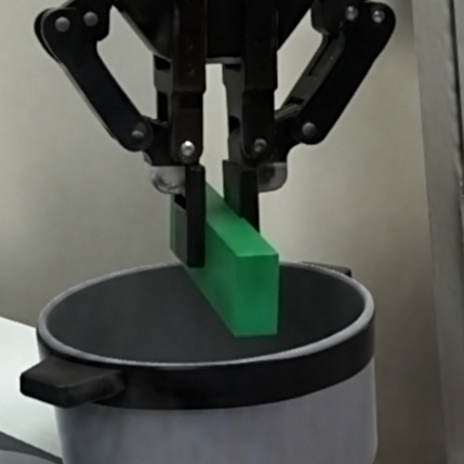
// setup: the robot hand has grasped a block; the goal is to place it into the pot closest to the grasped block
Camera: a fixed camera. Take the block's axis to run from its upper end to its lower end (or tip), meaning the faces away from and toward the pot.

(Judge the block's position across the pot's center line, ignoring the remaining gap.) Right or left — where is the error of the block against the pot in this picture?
Right
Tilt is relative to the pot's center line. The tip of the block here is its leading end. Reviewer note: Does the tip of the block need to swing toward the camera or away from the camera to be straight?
The tip needs to swing 4° toward the camera.
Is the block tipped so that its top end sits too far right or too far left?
right
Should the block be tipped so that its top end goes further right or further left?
left
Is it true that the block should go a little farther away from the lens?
Yes
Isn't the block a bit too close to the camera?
Yes
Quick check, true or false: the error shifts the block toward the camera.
True
